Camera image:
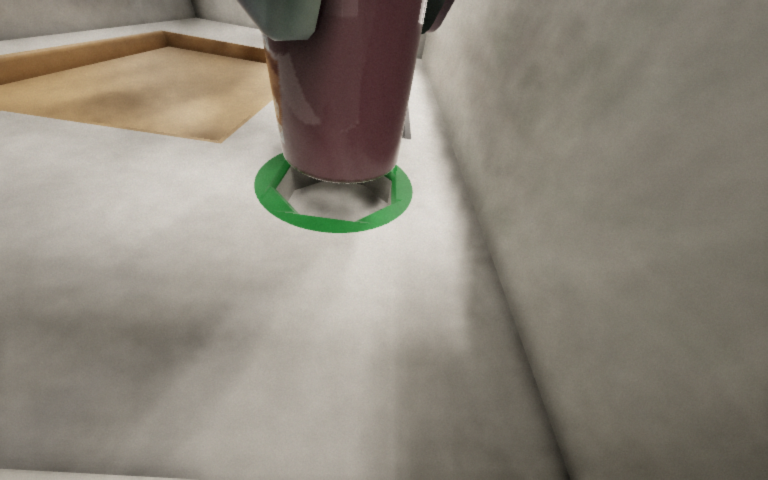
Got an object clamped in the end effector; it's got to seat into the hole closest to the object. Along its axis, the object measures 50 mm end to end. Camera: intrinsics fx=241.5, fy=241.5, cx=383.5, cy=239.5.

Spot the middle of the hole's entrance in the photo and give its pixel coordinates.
[338, 179]

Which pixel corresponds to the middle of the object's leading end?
[342, 155]

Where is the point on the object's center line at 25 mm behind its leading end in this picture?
[343, 38]

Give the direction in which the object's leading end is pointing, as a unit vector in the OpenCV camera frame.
[-0.13, 0.69, 0.71]

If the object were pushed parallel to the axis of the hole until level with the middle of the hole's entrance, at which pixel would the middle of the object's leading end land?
[342, 176]

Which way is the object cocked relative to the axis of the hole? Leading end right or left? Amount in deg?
Right, 0.4 degrees

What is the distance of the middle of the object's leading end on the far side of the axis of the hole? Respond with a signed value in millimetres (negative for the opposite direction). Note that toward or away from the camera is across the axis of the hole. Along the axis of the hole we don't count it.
1.5

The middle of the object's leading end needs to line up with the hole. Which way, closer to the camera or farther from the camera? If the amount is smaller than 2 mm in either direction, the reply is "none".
none

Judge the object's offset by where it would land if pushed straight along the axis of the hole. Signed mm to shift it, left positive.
1.0 mm

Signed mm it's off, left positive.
-1.0 mm
